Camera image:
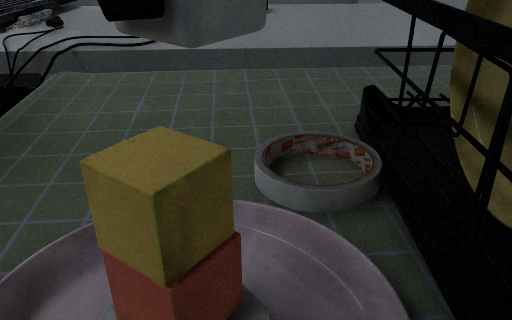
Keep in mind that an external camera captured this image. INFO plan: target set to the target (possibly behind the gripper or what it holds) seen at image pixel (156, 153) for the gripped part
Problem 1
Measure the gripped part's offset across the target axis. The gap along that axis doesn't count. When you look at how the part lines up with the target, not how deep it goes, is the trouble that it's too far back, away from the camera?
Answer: Yes
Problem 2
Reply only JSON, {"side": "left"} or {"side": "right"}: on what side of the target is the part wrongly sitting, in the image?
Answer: {"side": "right"}
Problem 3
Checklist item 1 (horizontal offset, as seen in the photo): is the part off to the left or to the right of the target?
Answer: Right
